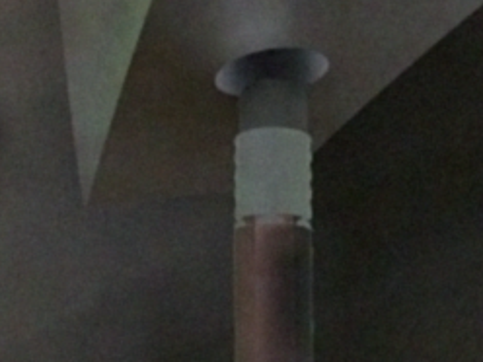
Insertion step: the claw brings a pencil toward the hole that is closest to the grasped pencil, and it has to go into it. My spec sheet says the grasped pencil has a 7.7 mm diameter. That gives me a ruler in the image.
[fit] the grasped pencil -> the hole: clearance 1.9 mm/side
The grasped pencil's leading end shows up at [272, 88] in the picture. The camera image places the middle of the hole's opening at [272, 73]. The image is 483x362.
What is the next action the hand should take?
Tilt the pencil's tail end 9 degrees right, pivoting on its leading end. Shift the pencil 2.2 mm toward the camera. Then slide it straight in.
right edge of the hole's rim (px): [328, 64]
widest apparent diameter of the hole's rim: 115 px
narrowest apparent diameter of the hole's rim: 46 px
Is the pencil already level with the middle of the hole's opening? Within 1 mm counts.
yes
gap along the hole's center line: 0.7 mm
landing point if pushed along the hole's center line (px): [271, 82]
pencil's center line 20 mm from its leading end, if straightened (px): [305, 266]
